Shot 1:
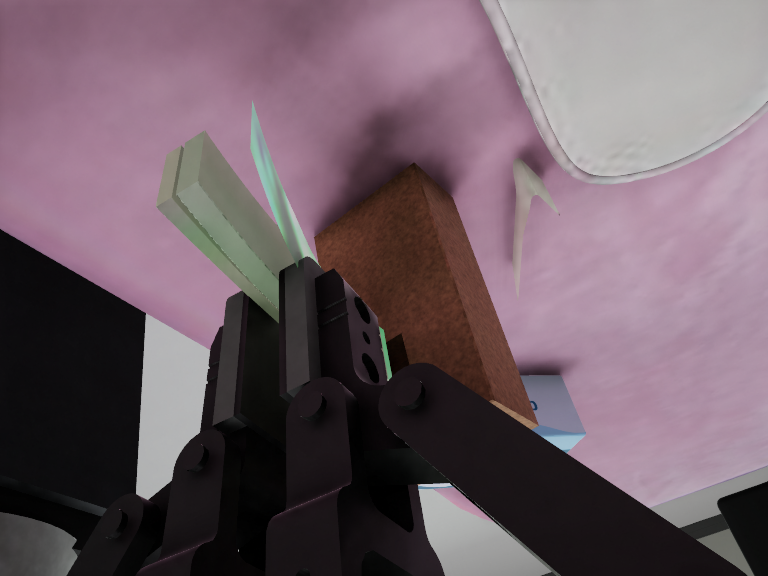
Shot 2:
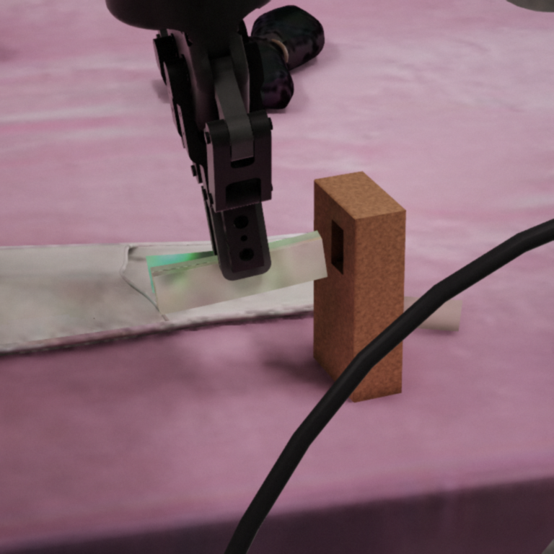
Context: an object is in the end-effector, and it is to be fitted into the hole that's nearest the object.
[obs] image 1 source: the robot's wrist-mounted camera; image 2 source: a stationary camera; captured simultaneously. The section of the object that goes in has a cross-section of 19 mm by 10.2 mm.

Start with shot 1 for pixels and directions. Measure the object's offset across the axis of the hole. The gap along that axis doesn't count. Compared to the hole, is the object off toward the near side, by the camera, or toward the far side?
Toward the far side, 1.5 mm.

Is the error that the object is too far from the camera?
Yes

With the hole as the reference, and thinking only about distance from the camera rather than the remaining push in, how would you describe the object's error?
Further from the camera than the target

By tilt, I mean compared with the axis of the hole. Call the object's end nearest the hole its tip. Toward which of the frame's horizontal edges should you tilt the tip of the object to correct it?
Toward the top edge

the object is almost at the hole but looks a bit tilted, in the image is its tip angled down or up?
its tip is angled down.

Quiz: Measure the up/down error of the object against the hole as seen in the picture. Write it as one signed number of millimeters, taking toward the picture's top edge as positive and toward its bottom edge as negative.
+1.0 mm

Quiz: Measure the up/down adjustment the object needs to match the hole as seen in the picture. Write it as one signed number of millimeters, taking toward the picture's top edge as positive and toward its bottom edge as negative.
-1.0 mm
